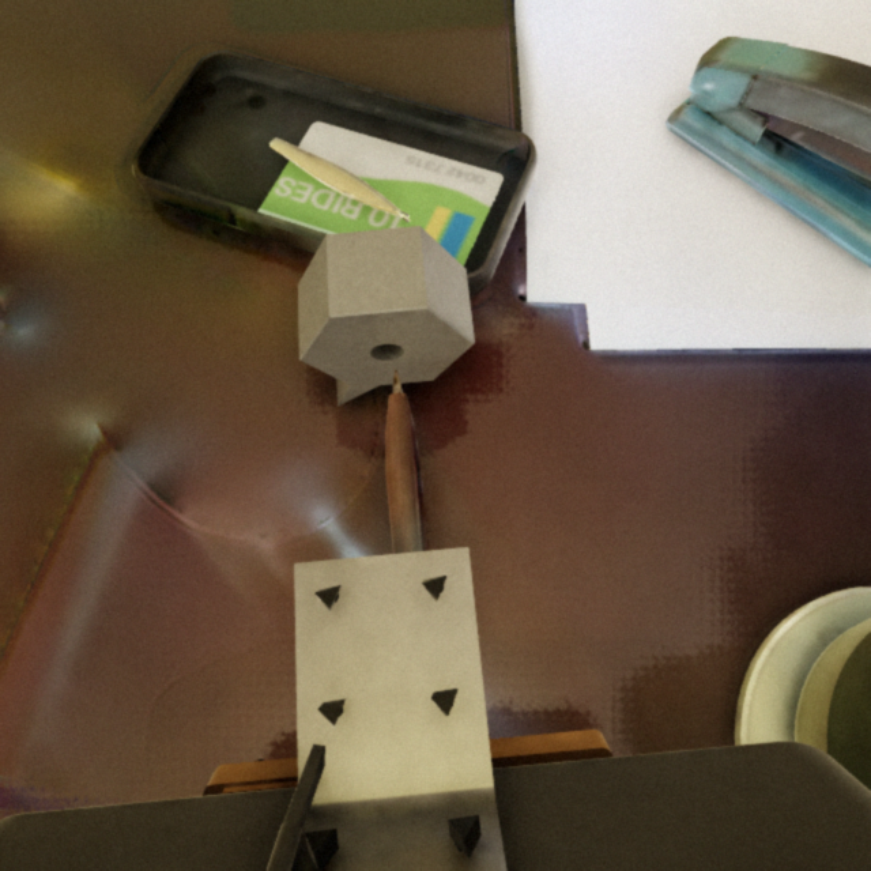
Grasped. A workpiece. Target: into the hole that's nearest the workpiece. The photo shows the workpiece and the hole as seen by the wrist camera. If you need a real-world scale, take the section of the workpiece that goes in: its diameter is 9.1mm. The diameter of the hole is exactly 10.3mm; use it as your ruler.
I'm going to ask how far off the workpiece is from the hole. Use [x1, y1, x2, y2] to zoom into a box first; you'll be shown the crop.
[320, 310, 460, 450]
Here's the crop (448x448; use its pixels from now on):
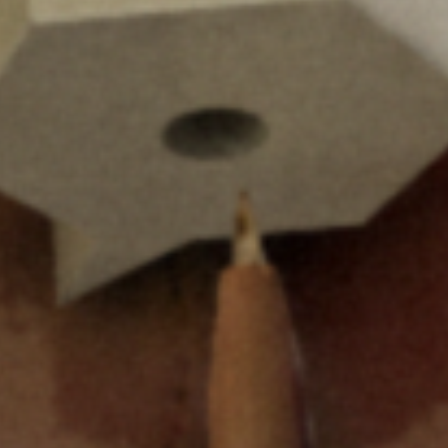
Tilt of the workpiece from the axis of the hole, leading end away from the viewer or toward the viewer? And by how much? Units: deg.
4 degrees toward
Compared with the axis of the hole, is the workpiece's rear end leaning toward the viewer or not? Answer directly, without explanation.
No
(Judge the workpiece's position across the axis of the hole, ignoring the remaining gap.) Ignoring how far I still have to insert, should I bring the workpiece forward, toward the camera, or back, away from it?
I should bring it forward.
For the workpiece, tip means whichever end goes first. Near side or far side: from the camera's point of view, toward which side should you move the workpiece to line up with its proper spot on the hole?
Near side
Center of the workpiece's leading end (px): x=243, y=190
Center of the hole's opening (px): x=215, y=134
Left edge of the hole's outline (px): x=160, y=138
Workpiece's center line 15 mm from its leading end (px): x=254, y=338
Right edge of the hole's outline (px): x=270, y=131
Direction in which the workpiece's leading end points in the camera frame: [-0.09, -0.96, 0.28]
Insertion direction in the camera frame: [-0.09, -0.93, 0.35]
